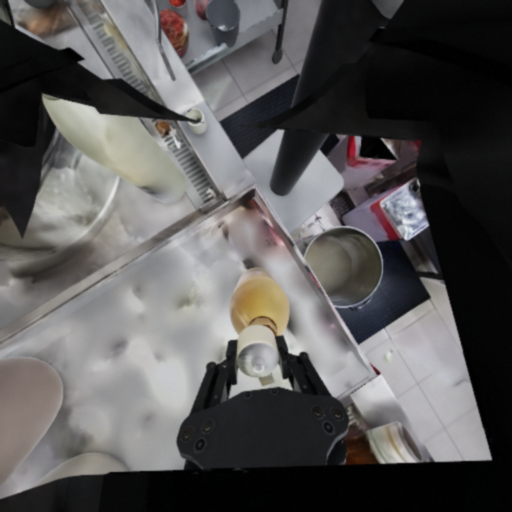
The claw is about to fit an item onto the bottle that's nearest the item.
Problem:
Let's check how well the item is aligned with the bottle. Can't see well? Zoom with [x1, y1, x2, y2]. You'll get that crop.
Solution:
[200, 310, 300, 410]
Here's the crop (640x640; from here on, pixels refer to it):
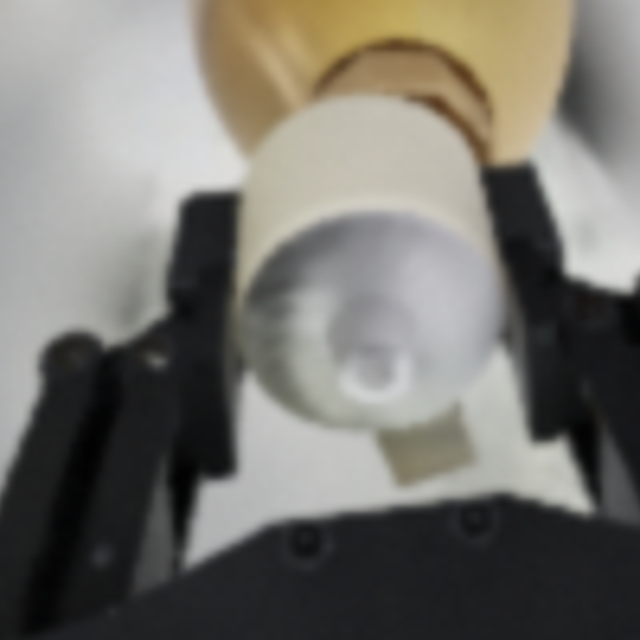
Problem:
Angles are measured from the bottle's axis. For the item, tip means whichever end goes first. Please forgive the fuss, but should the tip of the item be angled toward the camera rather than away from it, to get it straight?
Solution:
No
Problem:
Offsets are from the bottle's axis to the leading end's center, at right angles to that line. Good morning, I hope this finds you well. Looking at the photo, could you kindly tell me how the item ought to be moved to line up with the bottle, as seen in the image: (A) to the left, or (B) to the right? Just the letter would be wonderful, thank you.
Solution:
B
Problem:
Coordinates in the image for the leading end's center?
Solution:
[361, 196]
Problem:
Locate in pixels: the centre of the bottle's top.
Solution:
[402, 176]
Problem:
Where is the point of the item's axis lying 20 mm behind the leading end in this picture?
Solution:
[369, 302]
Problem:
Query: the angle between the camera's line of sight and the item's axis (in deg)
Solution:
39.2
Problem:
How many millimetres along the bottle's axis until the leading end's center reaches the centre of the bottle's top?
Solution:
5 mm
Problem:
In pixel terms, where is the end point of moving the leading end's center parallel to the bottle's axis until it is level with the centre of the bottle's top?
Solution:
[360, 181]
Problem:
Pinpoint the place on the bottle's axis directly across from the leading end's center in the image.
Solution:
[404, 192]
